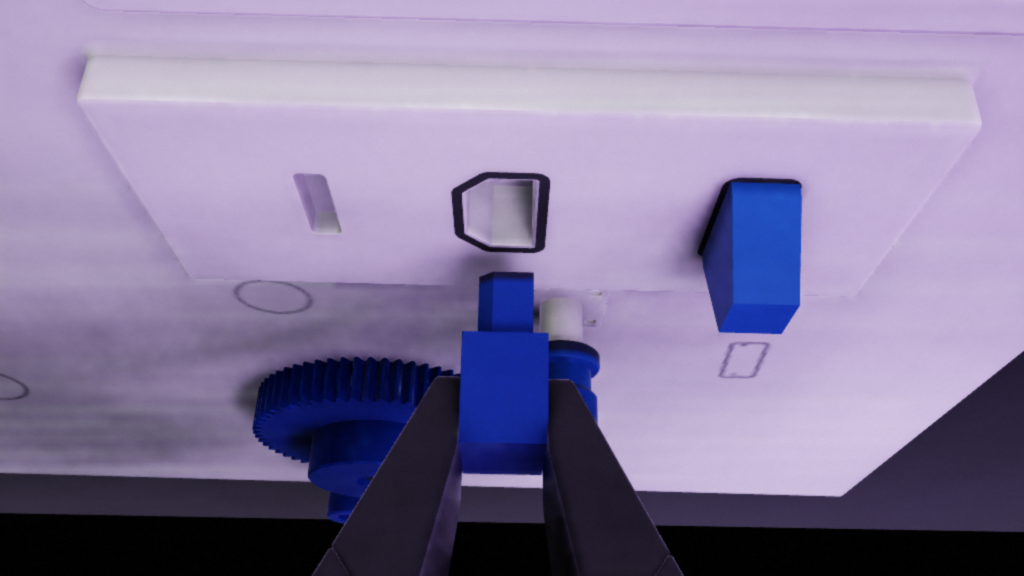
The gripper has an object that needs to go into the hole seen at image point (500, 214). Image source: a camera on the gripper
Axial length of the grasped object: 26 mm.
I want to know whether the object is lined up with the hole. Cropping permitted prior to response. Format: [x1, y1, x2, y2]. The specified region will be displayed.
[270, 40, 760, 530]
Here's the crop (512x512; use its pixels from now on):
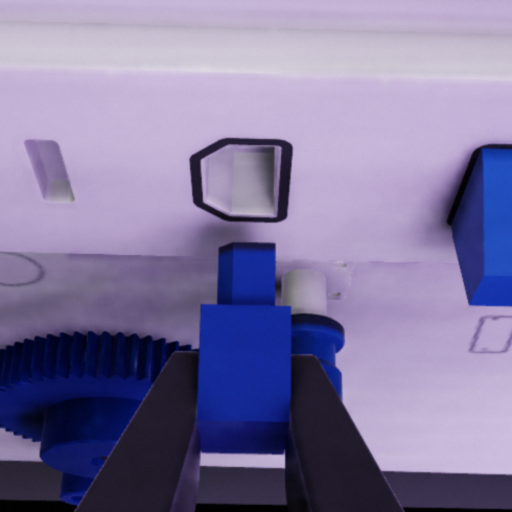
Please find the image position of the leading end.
(246, 264)
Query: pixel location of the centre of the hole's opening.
(240, 182)
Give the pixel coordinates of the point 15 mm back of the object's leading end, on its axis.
(244, 361)
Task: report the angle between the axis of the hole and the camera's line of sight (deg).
58.4
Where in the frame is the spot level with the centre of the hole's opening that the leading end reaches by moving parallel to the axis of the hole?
(248, 215)
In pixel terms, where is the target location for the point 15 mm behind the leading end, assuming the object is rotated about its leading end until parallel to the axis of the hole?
(243, 359)
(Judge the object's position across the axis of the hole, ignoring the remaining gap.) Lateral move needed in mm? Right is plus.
-1 mm
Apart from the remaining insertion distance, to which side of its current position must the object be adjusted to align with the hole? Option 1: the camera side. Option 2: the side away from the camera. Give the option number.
1
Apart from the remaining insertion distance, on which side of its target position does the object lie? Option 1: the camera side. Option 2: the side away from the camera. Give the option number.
2
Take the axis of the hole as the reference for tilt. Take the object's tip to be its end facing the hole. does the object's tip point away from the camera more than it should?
no
